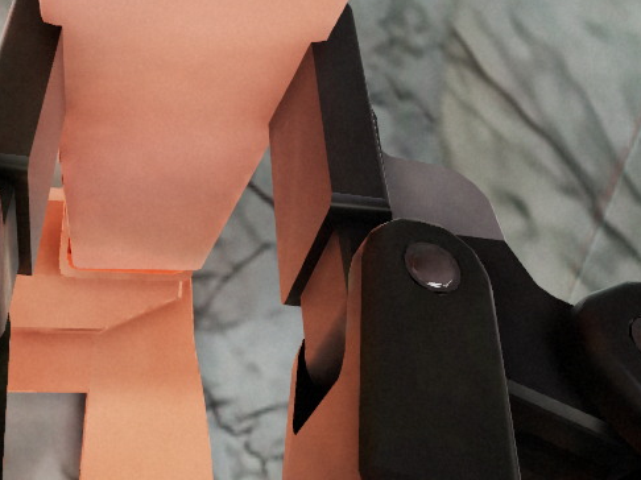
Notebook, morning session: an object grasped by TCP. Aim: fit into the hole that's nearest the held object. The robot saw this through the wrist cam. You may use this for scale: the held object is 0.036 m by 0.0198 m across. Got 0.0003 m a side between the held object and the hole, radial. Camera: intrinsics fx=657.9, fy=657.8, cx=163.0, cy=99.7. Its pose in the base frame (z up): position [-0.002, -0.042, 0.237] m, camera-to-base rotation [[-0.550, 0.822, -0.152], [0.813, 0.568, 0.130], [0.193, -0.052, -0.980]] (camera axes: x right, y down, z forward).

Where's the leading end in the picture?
[138, 234]
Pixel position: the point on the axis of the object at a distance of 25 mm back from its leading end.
[143, 204]
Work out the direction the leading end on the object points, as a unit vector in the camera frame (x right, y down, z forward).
[-0.09, 0.47, 0.88]
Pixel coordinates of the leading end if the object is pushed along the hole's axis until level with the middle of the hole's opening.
[131, 227]
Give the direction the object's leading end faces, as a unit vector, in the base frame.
[0.31, 0.31, -0.90]
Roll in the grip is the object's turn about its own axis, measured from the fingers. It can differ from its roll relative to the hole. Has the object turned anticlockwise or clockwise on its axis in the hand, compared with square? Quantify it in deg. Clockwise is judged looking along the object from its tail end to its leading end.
6 deg anticlockwise
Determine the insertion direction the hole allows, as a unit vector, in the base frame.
[0.00, 0.00, -1.00]
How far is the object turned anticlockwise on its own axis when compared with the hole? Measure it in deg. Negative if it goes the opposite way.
1
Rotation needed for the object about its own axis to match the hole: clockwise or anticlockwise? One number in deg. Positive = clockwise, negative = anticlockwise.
1
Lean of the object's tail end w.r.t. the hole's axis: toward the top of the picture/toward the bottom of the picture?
up
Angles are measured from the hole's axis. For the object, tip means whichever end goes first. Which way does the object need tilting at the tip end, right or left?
Left
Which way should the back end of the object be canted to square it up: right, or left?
It should be canted right.
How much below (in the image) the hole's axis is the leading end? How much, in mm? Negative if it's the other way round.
-3.3
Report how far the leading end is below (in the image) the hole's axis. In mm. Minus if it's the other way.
-3.3
